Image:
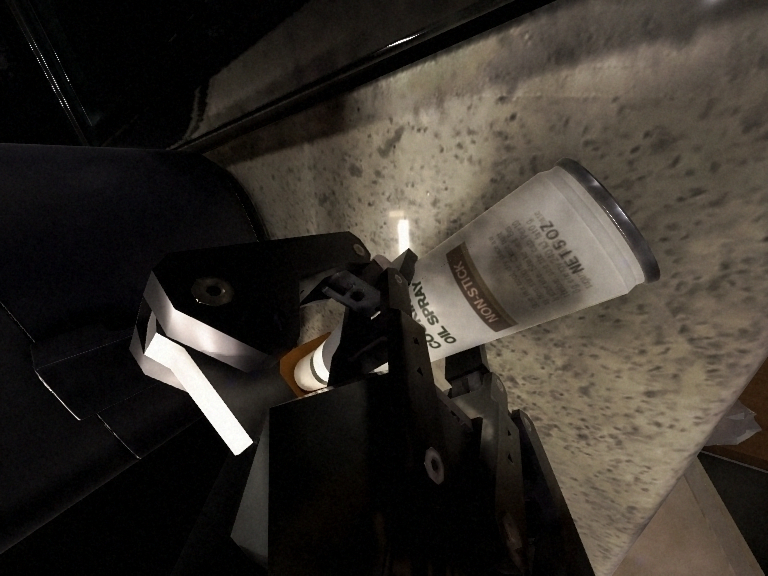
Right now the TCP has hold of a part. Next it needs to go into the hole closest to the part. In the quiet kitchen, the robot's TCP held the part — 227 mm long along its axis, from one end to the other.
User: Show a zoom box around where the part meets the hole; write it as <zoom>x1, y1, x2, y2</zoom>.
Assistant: <zoom>260, 330, 360, 430</zoom>
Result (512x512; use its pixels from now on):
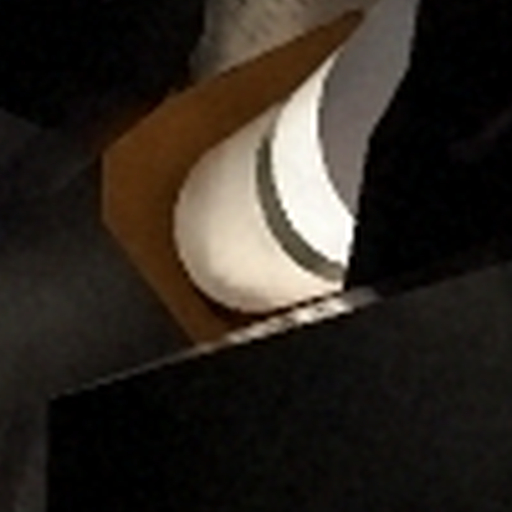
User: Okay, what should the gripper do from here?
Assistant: Tilt the part's back end 2 degrees down in the image and 3 degrees towards the camera, pivoting on its leading end. Shift the part 2.3 mm down in the image and 5.5 mm away from the camera. Then push it straight in.
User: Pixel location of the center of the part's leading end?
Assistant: (250, 224)
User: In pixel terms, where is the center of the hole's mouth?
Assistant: (275, 228)
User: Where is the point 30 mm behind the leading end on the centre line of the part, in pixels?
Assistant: (332, 181)
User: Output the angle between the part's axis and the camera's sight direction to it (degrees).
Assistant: 28 degrees
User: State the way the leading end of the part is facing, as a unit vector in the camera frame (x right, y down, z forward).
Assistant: [-0.66, 0.47, 0.59]
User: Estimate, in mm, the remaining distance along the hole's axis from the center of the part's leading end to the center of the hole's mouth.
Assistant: 2.2 mm
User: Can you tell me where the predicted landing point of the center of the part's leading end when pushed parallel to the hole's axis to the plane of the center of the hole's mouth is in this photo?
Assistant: (245, 226)
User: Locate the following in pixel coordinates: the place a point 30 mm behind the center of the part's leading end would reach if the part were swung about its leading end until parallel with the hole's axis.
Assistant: (325, 192)
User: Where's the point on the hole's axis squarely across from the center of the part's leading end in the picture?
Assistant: (280, 225)
